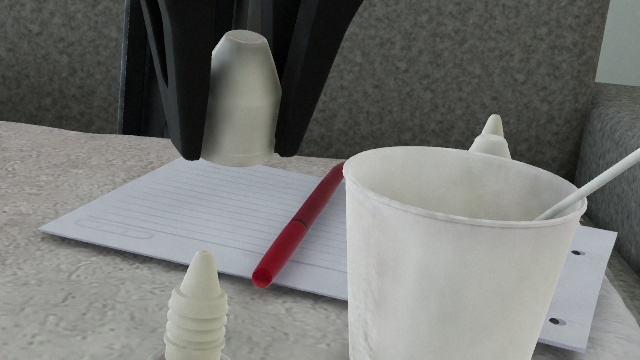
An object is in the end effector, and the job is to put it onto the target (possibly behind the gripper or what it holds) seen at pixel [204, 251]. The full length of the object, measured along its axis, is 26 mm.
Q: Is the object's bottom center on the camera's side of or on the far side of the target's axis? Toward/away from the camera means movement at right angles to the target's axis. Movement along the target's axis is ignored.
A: far side
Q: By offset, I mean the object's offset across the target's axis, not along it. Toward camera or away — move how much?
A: 1.3 mm toward the camera.
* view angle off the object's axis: 61.8°
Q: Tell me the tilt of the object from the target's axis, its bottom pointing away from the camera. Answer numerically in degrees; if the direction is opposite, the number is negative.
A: 12.7
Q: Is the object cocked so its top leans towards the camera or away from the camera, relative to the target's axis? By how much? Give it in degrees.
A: towards, 12.7°
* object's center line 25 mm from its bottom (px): [245, 40]
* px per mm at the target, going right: 4.5
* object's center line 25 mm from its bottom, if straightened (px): [240, 32]
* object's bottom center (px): [229, 145]
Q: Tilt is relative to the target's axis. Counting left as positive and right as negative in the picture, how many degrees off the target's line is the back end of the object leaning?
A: -2.9°
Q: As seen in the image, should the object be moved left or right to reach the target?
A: Left
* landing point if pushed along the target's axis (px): [220, 251]
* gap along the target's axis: 24.8 mm
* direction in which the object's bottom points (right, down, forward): [-0.17, 0.86, 0.49]
